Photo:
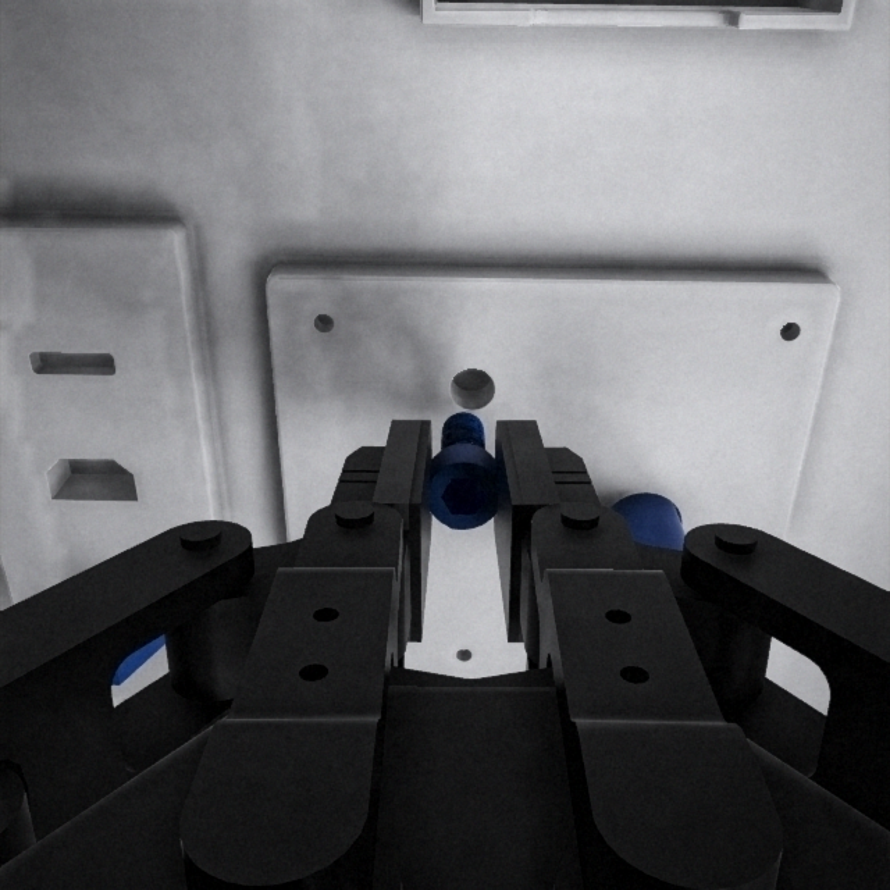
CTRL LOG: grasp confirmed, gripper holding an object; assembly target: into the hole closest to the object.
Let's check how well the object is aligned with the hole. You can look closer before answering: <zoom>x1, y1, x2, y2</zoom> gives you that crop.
<zoom>350, 310, 570, 530</zoom>
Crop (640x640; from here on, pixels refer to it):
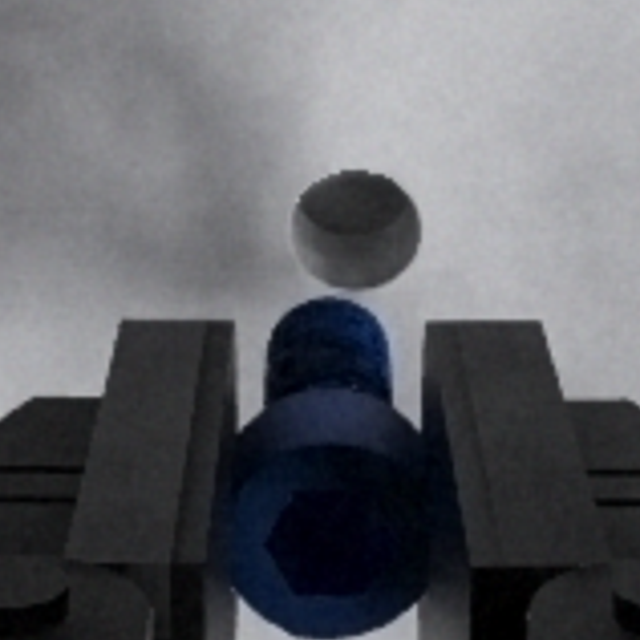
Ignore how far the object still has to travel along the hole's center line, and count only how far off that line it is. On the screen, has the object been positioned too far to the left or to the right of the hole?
It has been positioned too far to the left.
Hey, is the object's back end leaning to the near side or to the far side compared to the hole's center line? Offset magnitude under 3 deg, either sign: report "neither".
near side
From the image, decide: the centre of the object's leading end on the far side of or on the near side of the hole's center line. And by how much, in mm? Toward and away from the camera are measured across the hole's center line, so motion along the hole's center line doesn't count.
far side, 4.9 mm
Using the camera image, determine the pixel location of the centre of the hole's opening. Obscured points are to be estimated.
(354,231)
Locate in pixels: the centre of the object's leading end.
(327,352)
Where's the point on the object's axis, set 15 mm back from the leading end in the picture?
(329,446)
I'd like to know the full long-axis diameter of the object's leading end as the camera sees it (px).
125 px
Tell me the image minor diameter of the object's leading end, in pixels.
113 px
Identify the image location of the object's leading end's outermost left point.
(265,354)
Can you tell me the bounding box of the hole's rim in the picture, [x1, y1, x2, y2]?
[290, 172, 419, 289]
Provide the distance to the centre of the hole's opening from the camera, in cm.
18.1 cm
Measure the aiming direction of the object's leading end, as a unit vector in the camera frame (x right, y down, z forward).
[0.01, -0.40, 0.92]
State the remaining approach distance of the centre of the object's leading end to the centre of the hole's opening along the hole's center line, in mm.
8.6 mm
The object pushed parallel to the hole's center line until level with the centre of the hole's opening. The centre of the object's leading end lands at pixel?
(327,296)
